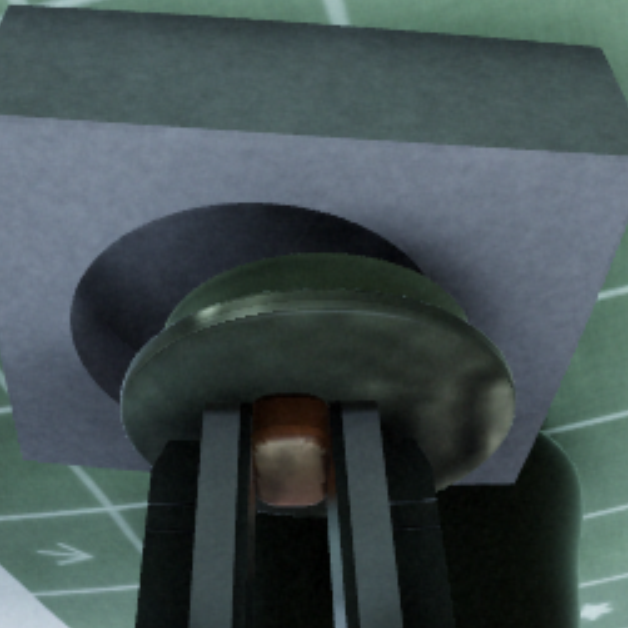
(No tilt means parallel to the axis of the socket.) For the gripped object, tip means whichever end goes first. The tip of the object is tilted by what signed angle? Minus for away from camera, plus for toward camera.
+4°
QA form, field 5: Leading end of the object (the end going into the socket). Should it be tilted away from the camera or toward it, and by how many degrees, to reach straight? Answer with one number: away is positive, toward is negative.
4°
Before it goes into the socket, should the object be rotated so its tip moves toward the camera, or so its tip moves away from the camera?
It should be rotated so its tip moves away from the camera.
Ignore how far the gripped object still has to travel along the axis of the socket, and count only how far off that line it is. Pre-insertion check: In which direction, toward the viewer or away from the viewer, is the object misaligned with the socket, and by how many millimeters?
Toward the viewer, 1.3 mm
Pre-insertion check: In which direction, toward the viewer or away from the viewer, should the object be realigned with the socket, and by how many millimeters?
Away from the viewer, 1.3 mm
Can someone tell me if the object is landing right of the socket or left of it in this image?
It's landing right of it.
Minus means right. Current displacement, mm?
-9.7 mm
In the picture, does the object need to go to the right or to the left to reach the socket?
It needs to go to the left.
